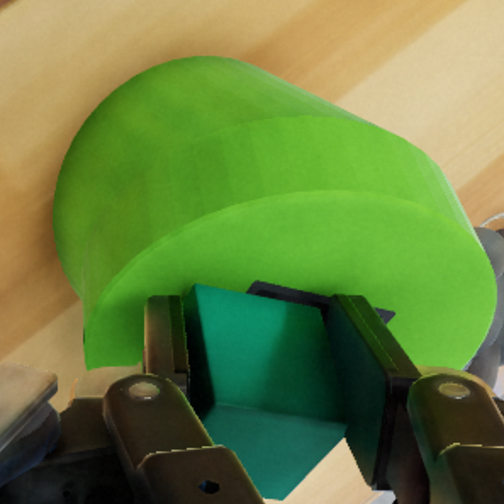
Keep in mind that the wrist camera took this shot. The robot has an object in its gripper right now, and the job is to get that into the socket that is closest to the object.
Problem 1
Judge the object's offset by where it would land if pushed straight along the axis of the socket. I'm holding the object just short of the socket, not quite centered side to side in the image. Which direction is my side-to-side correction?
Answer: Rightward.

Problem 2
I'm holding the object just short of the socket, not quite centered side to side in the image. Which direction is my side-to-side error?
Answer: Leftward.

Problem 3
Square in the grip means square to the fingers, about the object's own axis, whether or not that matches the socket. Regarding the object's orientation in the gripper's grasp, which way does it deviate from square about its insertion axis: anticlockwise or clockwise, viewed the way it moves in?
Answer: Clockwise

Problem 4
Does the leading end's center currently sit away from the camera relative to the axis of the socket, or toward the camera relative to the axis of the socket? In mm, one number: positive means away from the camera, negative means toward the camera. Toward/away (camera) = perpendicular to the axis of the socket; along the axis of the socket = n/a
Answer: -9

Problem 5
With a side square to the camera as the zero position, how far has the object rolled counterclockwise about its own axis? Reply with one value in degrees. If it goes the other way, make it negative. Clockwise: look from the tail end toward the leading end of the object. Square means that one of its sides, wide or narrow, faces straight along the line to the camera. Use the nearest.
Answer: -32

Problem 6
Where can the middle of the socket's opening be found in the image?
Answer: [288, 345]

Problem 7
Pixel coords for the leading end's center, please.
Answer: [228, 337]

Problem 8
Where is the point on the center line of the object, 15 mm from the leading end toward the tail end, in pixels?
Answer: [240, 395]

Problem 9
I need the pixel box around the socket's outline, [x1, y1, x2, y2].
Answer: [198, 288, 383, 394]

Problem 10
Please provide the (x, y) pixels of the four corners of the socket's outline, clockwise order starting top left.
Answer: [259, 288], [383, 316], [313, 394], [198, 373]

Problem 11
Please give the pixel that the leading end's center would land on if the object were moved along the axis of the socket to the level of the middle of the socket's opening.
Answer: [227, 332]
